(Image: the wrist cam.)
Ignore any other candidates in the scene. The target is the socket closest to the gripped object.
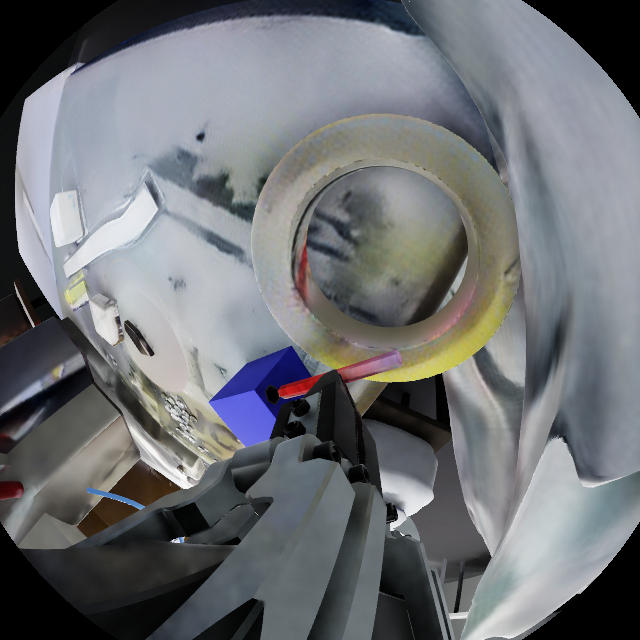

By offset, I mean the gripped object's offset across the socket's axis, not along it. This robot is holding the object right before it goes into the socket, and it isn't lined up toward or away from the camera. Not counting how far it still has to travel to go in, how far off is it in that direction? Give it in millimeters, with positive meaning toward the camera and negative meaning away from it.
-2 mm
